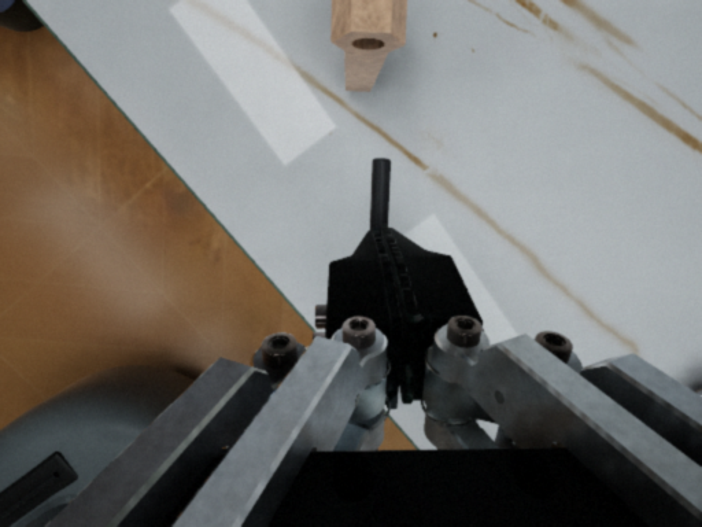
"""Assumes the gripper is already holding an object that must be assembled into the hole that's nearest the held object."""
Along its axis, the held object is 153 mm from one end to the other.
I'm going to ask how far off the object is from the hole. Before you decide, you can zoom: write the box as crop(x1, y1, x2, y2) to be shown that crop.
crop(180, 0, 500, 320)
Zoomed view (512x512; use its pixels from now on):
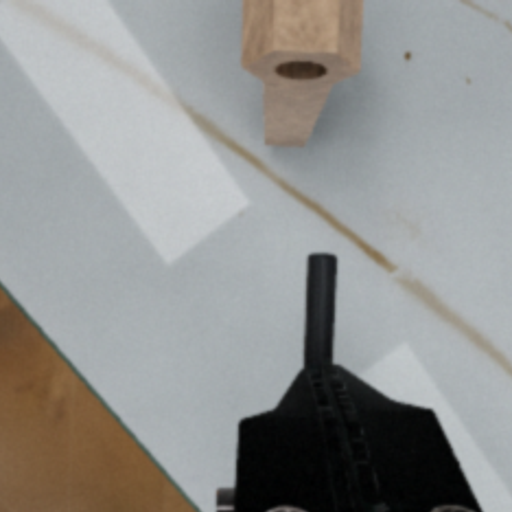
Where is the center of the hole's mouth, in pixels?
(300,70)
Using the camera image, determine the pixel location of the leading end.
(322,253)
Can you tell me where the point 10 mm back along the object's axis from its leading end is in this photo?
(320,307)
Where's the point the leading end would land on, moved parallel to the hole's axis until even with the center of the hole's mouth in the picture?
(329,73)
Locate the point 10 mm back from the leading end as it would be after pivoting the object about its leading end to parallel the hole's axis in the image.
(320,307)
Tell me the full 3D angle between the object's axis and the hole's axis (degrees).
1
